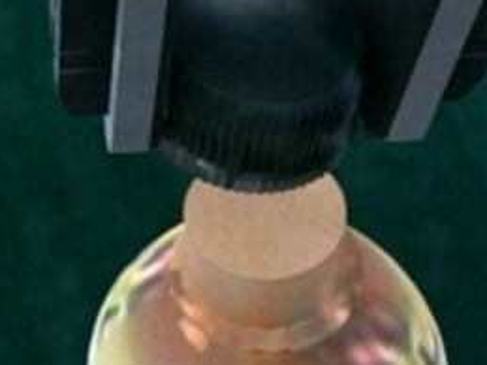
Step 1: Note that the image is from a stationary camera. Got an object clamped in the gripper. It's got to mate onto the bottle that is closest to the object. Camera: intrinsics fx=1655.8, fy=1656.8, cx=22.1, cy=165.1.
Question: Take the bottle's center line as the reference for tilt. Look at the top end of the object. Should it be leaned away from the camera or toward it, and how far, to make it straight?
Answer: Toward the camera, 2 degrees
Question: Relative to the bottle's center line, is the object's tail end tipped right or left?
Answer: Right
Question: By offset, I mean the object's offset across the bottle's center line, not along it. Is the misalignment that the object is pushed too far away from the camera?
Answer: No
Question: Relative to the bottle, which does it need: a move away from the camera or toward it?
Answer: away
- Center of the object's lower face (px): [249, 109]
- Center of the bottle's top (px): [264, 211]
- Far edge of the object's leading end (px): [248, 30]
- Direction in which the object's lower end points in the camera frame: [-0.01, 0.61, 0.79]
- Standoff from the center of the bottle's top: 27 mm
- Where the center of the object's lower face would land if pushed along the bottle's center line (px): [252, 218]
